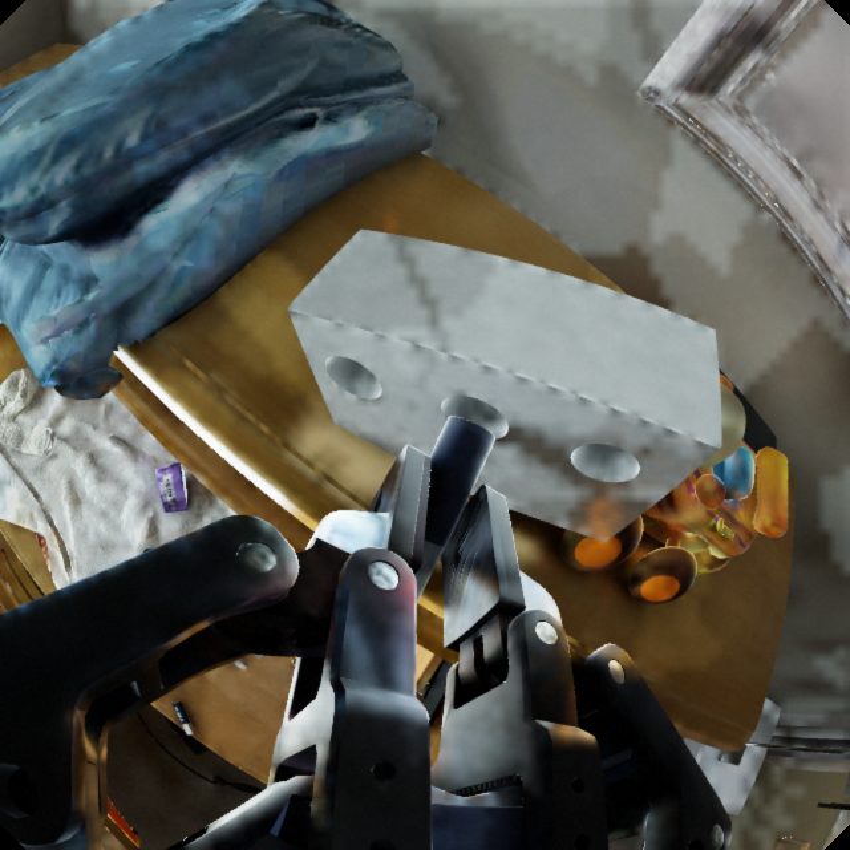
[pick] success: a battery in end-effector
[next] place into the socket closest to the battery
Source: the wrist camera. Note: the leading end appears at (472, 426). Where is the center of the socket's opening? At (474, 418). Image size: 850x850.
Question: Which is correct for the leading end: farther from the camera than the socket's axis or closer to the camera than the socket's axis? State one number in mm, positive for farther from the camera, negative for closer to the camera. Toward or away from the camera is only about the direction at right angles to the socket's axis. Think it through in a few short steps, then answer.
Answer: Leading end at (472, 426), socket at (474, 418)
Gap along the axis ≈ 3.8 mm
Pushed straight in, it lands at (477, 415)
Its miss has a component of 4.2 px closer to the camera
Scale that way ≈ 1.87 px/mm
Offset = 4.2 / 1.87 = 2.2 mm
=> -2.2
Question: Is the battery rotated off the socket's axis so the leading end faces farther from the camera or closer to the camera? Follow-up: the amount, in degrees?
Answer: 19 degrees closer
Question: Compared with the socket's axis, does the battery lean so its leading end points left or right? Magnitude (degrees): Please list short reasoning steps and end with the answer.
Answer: Leading end at (472, 426)
20 mm back along its center line: (441, 493)
If it were straight, that would be at (445, 490)
The difference has a component of 2.1 px left
At about 3.88 px/mm, that's 2.1 / 3.88 = 0.5 mm
Its rear end leans asin(0.5 / 20) = 1° that way, so its leading end points right
=> 1 degree right
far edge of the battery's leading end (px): (471, 431)
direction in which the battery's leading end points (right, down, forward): [0.43, -0.89, 0.15]
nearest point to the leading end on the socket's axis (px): (469, 429)
